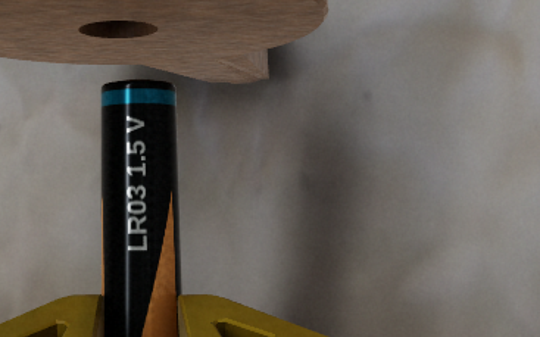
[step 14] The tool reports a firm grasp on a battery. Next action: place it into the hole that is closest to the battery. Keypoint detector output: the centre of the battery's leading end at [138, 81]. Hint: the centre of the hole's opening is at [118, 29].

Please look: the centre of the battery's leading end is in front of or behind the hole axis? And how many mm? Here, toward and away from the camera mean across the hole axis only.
1 mm behind
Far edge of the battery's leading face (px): [137, 86]
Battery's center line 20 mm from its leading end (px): [140, 238]
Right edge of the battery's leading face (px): [175, 81]
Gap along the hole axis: 7 mm
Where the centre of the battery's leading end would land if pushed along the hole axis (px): [137, 31]
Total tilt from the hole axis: 0°
